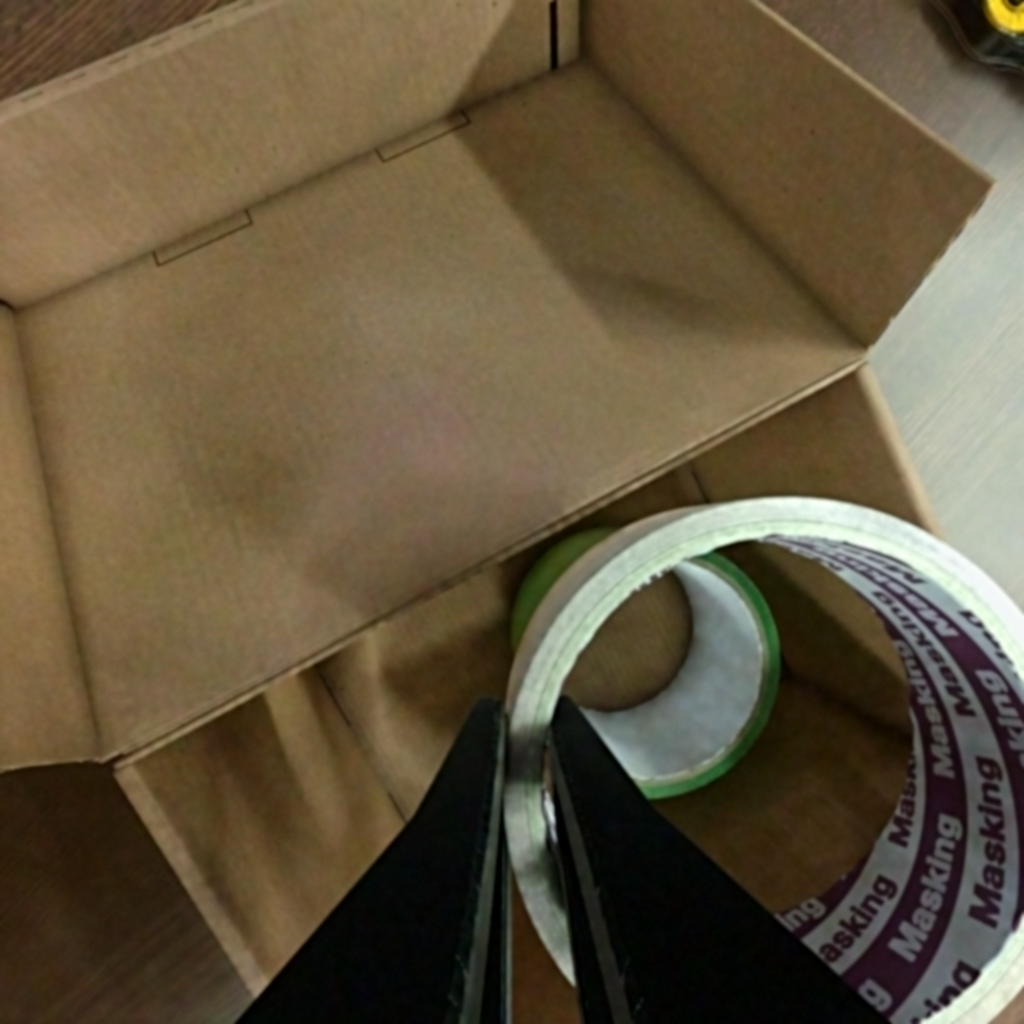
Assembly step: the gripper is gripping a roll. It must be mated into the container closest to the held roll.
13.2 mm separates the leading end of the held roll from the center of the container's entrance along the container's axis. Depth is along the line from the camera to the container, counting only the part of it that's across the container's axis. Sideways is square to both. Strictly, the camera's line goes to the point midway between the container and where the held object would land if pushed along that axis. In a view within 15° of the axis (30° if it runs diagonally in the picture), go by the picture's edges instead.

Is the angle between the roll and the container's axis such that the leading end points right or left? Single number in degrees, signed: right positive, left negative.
2

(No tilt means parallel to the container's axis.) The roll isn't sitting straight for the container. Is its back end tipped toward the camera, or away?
Toward

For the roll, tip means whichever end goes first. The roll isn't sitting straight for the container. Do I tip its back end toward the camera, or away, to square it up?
Away

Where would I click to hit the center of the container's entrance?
(640,796)

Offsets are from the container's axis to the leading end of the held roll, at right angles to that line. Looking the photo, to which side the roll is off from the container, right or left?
Right

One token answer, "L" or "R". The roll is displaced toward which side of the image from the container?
R

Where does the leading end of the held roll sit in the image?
(723,723)

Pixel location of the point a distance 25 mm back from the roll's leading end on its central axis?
(794,788)

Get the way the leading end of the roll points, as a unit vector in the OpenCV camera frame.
[0.00, 0.04, 1.00]

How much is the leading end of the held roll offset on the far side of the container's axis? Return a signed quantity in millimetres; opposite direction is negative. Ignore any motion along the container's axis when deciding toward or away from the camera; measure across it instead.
-10

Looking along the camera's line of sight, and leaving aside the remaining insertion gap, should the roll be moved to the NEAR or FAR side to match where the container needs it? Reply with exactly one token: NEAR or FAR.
FAR

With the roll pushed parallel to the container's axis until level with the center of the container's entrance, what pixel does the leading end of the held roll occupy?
(693,696)

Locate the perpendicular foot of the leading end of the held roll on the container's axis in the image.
(663,837)

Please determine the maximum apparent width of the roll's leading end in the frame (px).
445 px

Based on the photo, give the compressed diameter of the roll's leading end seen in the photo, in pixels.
433 px
